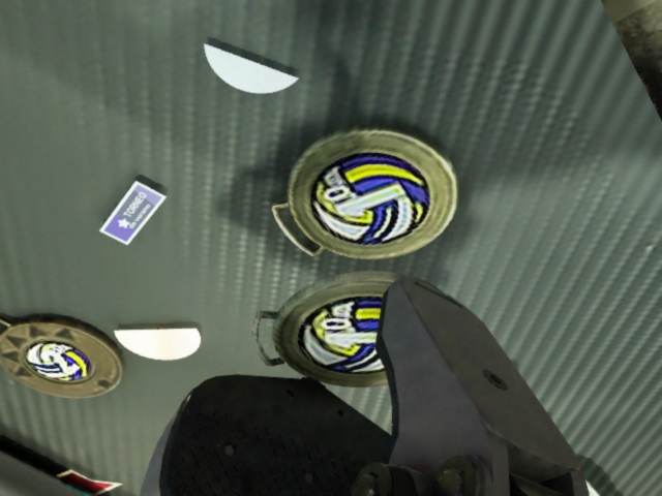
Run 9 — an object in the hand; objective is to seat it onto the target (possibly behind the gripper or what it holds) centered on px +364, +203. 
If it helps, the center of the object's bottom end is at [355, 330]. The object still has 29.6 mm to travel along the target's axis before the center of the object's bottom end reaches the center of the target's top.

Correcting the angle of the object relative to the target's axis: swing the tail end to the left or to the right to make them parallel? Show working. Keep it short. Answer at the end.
Leading end at [355, 330]
10 mm back along its center line: [358, 370]
If it were straight, that would be at [355, 369]
The difference has a component of 3.0 px to the right
At about 4.94 px/mm, that's 3.0 / 4.94 = 0.6 mm
Its tail end leans asin(0.6 / 10) = 3° that way, so its leading end points to the left
Answer: left
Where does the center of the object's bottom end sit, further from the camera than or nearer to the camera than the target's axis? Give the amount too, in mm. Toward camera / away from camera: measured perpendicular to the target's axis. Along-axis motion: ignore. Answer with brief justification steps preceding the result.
Leading end at [355, 330], target at [364, 203]
Gap along the axis ≈ 29.6 mm
Pushed straight on, it lands at [356, 235]
Its miss has a component of 31.8 px further from the camera
Scale that way ≈ 3.15 px/mm
Offset = 31.8 / 3.15 = 10.1 mm
Answer: further, 10.1 mm
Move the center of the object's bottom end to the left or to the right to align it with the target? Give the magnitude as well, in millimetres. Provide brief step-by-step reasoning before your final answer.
Leading end at [355, 330], target at [364, 203]
Gap along the axis ≈ 29.6 mm
Pushed straight on, it lands at [356, 235]
Its miss has a component of 7.6 px to the left
Scale that way ≈ 4.22 px/mm
Offset = 7.6 / 4.22 = 1.8 mm
Answer: right, 1.8 mm
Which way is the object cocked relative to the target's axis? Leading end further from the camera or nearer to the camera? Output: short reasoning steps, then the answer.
Leading end at [355, 330]
10 mm back along its center line: [358, 370]
If it were straight, that would be at [355, 369]
The difference has a component of 1.8 px further from the camera
At about 2.97 px/mm, that's 1.8 / 2.97 = 0.6 mm
Its tail end leans asin(0.6 / 10) = 3° that way, so its leading end points nearer to the camera
Answer: nearer
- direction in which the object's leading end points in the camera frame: [-0.03, -0.73, 0.68]
